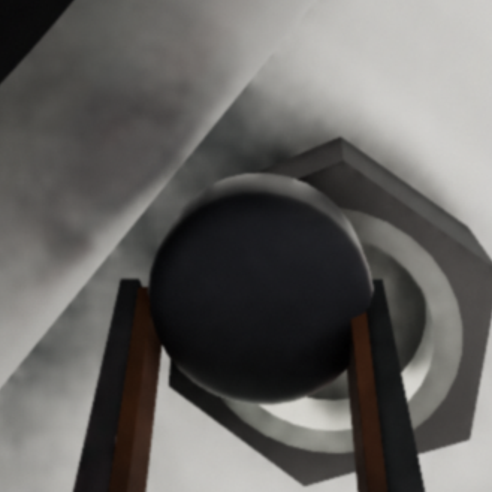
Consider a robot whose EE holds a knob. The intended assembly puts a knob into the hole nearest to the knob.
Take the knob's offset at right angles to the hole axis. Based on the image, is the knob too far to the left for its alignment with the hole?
Yes
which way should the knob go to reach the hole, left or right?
right
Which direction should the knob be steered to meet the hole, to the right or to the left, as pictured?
It should be steered to the right.
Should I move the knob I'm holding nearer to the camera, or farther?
I should move it farther.
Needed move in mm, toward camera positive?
-16.8 mm
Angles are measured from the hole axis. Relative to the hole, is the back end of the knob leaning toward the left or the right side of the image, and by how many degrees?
Toward the right side, 5 degrees
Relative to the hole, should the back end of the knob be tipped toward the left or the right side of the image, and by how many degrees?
Toward the left side, 5 degrees
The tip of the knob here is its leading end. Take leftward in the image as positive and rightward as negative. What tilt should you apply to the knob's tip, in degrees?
-5°
